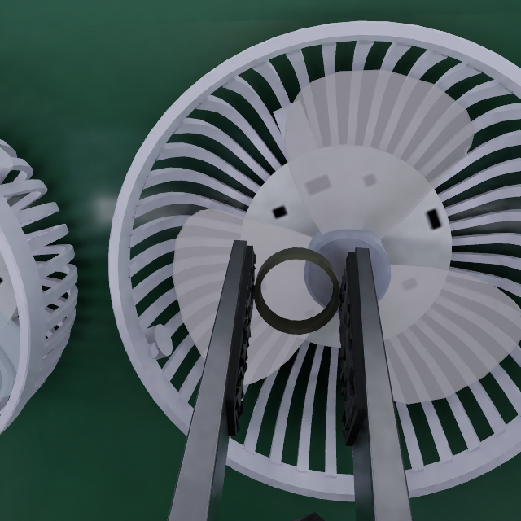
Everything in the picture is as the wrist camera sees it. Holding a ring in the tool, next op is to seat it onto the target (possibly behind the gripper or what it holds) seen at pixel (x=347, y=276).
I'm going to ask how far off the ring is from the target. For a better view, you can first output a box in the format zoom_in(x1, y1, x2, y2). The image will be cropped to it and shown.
zoom_in(150, 190, 420, 460)
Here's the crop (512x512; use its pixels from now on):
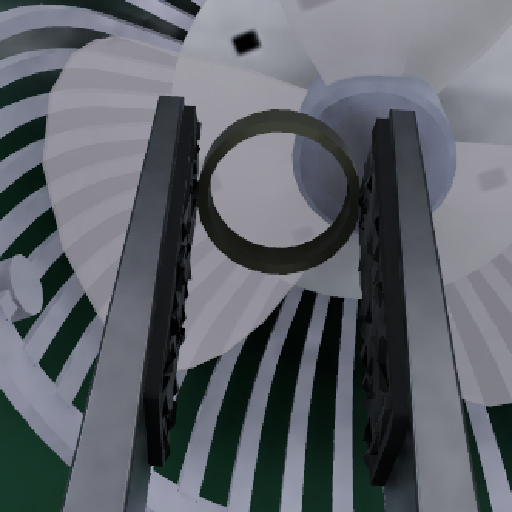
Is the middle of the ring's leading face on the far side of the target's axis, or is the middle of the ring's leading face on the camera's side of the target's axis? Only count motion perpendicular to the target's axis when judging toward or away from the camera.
far side
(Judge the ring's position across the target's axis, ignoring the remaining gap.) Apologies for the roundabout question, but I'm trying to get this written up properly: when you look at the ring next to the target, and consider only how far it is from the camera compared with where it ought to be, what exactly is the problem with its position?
It's too far from the camera
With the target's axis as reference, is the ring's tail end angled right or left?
right
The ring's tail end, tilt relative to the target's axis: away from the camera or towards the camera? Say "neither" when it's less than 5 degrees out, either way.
neither
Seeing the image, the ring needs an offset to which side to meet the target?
The right
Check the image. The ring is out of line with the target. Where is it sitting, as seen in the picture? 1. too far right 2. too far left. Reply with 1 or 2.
2
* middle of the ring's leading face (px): [278, 185]
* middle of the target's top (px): [374, 163]
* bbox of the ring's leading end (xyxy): [200, 110, 357, 256]
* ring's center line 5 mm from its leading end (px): [278, 194]
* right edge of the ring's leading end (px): [358, 187]
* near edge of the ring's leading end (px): [280, 109]
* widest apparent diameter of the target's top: 159 px
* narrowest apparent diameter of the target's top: 149 px
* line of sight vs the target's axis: 17.9 degrees
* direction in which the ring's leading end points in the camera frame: [0.07, -0.30, 0.95]
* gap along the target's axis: 7 mm
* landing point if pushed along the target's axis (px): [280, 173]
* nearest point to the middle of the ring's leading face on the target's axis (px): [375, 175]
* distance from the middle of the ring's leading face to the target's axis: 17 mm
